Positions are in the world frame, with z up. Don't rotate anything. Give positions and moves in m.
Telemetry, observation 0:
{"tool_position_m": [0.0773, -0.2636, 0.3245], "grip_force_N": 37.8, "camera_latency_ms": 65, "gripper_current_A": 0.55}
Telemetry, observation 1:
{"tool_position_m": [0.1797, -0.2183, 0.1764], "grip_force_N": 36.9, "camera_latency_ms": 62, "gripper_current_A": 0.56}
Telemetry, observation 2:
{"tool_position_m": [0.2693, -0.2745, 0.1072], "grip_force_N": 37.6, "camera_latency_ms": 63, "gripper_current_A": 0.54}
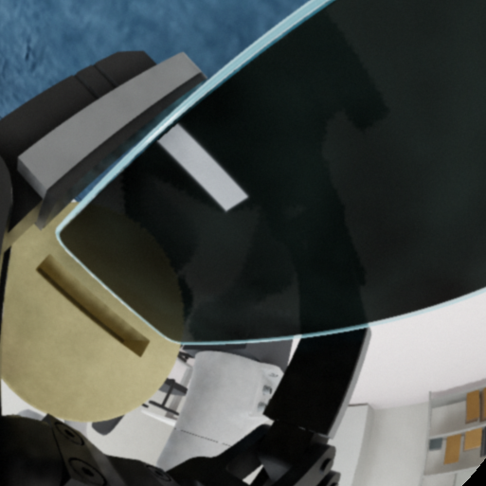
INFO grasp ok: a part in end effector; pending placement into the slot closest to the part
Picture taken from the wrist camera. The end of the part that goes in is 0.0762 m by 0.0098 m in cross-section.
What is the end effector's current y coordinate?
-0.2745
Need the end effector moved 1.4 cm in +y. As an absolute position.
[0.2693, -0.2605, 0.1072]
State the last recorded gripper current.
0.54 A
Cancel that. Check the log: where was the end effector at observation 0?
[0.0773, -0.2636, 0.3245]
